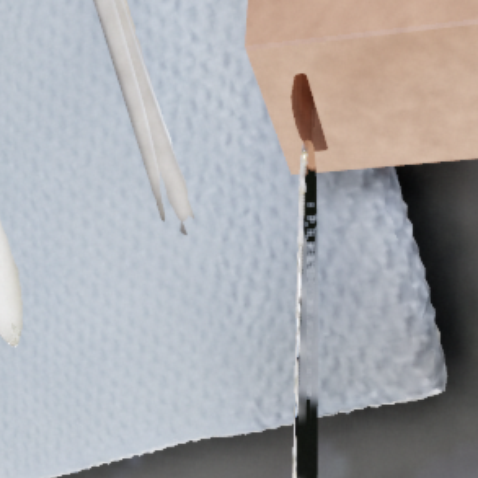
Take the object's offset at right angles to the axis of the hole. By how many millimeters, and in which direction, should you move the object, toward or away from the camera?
4.3 mm away from the camera

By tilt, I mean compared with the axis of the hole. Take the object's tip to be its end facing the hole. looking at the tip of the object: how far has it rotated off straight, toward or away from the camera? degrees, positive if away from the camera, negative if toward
-31.3°

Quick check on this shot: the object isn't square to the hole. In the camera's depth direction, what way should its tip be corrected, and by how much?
Away from the camera, 31.3°

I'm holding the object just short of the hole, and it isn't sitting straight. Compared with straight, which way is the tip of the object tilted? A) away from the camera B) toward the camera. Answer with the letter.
B
